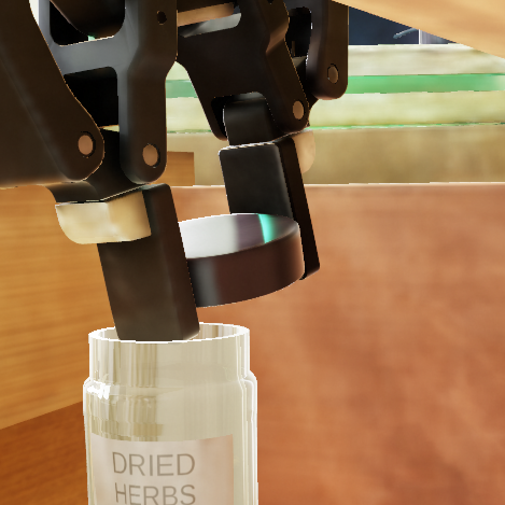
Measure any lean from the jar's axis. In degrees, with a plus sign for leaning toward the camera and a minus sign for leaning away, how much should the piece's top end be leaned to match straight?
-11°
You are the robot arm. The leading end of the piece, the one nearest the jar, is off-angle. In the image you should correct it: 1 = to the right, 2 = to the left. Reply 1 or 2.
2
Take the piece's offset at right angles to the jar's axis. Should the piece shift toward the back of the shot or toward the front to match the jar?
Toward the front
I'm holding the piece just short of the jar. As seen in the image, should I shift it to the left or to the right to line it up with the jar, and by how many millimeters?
To the left, 13 mm
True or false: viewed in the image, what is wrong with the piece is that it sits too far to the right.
True
